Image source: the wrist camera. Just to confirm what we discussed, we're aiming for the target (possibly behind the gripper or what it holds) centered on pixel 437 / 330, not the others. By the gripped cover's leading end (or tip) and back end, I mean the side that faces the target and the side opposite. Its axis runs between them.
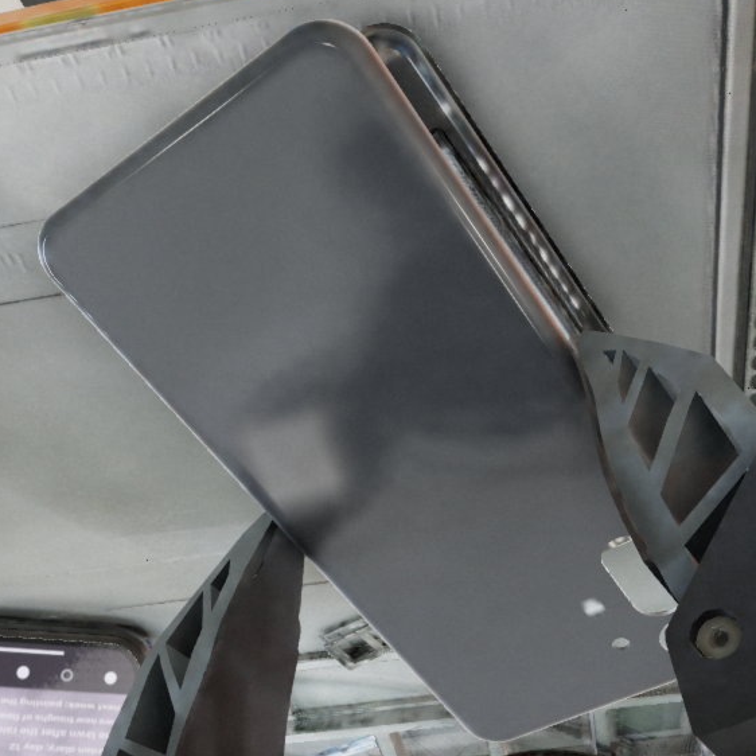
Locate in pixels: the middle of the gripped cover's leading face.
(429, 449)
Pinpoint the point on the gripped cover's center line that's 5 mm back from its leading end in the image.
(427, 463)
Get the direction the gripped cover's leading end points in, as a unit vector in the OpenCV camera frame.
[0.08, -0.47, 0.88]
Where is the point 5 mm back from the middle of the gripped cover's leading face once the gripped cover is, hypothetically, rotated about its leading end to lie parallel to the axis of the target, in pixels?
(429, 465)
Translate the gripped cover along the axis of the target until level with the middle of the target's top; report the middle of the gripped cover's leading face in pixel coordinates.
(427, 355)
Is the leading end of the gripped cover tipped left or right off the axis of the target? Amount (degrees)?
5.1 deg right
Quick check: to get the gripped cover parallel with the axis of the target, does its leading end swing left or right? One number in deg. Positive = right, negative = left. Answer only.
-5.1
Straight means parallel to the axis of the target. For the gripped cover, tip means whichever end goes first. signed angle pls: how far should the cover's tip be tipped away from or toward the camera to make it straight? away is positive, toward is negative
-7.4°
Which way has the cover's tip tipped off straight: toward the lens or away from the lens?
Away from the lens, by 7.4°.
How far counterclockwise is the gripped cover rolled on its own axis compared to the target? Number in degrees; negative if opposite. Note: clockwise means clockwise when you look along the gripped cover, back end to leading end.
0.4
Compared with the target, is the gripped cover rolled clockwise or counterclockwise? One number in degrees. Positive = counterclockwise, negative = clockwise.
0.4
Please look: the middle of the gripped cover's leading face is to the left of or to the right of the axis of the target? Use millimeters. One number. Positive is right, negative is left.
-3
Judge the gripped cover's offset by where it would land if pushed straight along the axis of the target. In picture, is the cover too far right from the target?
No
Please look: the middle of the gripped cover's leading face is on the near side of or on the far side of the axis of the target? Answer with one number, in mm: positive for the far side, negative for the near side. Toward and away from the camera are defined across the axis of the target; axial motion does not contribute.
7
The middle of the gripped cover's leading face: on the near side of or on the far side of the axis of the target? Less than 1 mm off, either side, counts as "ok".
Far side
